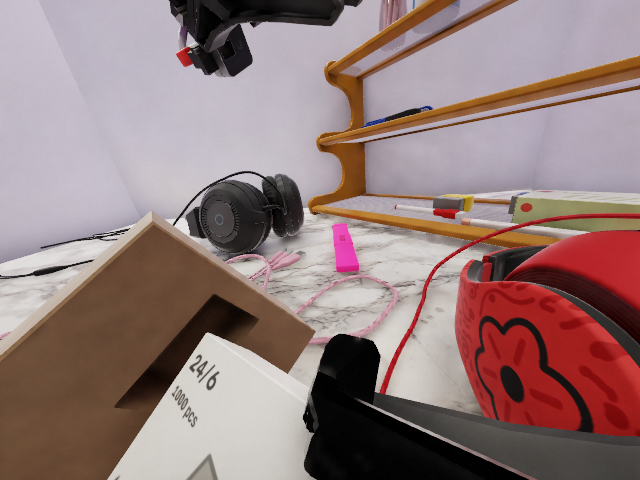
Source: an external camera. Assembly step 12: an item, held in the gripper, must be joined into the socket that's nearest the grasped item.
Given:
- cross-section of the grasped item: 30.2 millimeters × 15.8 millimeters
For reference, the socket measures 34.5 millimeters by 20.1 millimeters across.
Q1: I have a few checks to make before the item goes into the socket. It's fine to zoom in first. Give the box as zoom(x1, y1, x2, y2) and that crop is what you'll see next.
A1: zoom(0, 160, 320, 480)
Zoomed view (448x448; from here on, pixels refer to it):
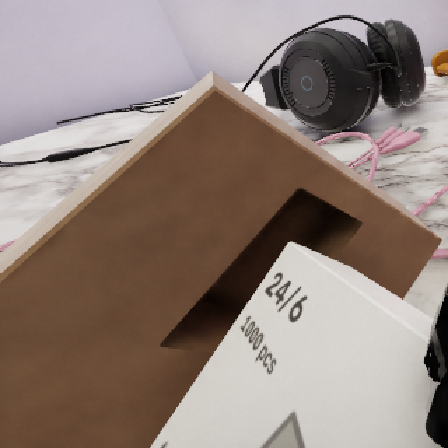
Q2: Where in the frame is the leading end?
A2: [267, 345]
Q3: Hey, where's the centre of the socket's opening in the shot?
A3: [278, 273]
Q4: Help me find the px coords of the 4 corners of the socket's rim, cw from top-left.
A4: [299, 186], [363, 222], [259, 357], [157, 346]
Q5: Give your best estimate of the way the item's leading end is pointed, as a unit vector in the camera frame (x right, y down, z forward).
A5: [-0.77, 0.00, 0.64]
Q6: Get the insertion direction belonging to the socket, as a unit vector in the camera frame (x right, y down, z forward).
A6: [-0.63, -0.21, 0.75]
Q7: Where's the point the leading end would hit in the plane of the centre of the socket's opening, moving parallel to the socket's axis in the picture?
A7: [256, 286]
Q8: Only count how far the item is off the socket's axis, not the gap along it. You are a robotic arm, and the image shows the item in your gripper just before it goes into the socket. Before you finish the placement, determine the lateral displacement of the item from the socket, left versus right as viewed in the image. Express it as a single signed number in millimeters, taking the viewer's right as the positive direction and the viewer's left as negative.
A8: -4.2 mm
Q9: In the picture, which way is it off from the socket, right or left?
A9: left
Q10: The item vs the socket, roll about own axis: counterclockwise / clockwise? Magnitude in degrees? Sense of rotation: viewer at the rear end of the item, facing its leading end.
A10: clockwise, 1°
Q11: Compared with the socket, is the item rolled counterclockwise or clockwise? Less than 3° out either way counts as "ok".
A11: ok
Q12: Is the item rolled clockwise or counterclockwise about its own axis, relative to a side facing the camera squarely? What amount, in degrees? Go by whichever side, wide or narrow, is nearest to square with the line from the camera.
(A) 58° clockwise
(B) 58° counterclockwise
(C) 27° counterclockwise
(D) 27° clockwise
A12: C
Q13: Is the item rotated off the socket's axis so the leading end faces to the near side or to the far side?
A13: far side
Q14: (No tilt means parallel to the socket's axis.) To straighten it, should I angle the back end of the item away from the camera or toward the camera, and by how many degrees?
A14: Away from the camera, 10 degrees
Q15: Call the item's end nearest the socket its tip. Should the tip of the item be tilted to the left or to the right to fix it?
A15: The tip should be tilted to the right.
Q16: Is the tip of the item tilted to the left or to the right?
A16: The tip is tilted to the left.
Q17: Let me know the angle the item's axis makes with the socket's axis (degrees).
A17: 16°
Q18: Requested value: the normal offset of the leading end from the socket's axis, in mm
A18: 4.2 mm
